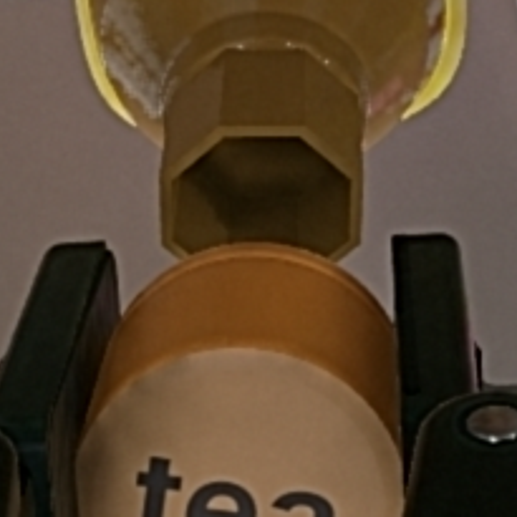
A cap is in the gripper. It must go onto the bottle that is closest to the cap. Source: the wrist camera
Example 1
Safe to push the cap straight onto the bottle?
Not yet. Tilt the cap's rear end 3 deg right and 14 deg farther from the camera, pivoting on its leading end. Then slide it straight on.
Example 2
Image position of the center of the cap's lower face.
(257, 381)
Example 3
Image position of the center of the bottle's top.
(261, 210)
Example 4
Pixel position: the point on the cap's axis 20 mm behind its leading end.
(239, 500)
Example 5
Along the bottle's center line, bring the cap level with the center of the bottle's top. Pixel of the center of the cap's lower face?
(262, 212)
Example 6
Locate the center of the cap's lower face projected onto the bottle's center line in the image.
(255, 379)
